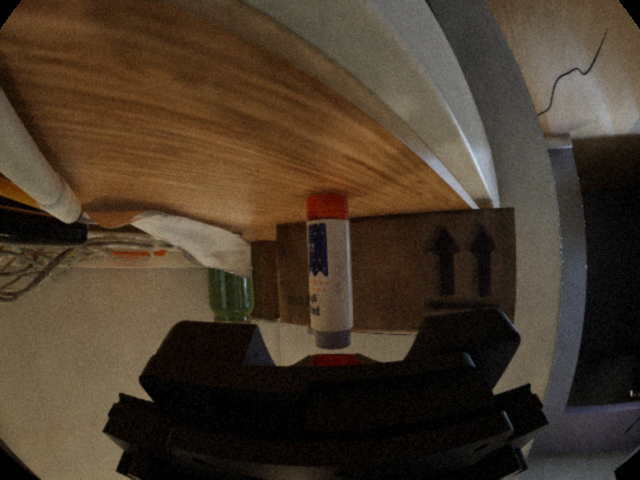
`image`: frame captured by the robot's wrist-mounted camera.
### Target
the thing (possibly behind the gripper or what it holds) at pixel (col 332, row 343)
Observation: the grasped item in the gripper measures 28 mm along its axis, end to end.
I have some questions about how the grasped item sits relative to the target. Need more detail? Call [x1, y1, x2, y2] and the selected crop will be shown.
[270, 300, 370, 400]
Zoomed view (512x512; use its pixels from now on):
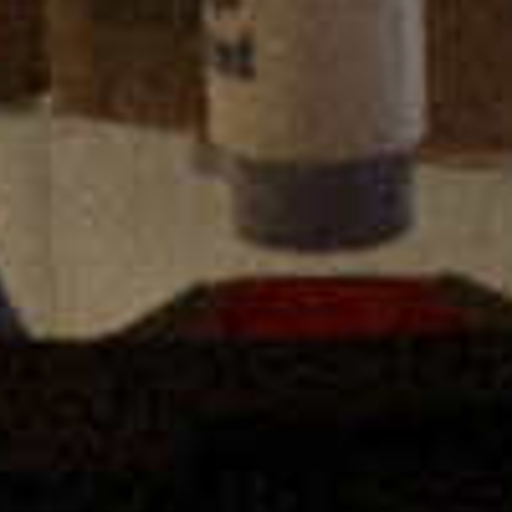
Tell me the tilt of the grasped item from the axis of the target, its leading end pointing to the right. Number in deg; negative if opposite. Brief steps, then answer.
Leading end at x=326, y=278
10 mm back along its center line: x=326, y=359
If it were straight, that would be at x=326, y=352
The difference has a component of 0.1 px to the left
At about 8.26 px/mm, that's 0.1 / 8.26 = 0.0 mm
Its tail end leans asin(0.0 / 10) = 0° that way
Final answer: 0
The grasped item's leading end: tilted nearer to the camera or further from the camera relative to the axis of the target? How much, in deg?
19 degrees further
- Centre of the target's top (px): x=321, y=223
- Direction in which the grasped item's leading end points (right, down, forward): [0.00, -0.92, 0.39]
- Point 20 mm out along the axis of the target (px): x=322, y=371
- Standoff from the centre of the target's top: 7.3 mm
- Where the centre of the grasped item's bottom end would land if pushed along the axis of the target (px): x=325, y=223
